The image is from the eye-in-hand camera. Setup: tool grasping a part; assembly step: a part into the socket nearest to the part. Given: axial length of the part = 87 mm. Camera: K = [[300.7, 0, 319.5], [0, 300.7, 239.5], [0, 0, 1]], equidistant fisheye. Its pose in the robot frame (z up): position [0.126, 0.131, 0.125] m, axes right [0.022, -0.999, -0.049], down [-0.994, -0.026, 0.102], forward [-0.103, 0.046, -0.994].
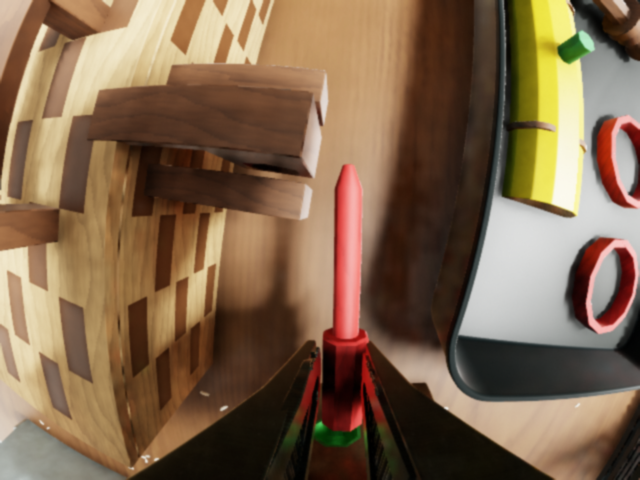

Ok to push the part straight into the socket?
No. Move the part 1.8 mm to the left and 1.8 mm away from the viewer. Then slide it straight in.

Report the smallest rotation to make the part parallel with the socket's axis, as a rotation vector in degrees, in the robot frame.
[0, 1, -1]

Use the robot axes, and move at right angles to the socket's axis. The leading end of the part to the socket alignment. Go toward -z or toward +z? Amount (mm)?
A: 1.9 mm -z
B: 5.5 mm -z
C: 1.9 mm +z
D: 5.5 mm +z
A

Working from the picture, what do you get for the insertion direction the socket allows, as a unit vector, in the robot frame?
[-1.00, 0.00, 0.00]

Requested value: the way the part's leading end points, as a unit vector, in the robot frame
[-1.00, -0.02, -0.02]
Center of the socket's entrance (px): (336, 430)
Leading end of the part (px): (341, 420)
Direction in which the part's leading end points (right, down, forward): [0.00, 0.99, 0.12]
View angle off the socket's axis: 48°
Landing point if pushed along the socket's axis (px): (340, 434)
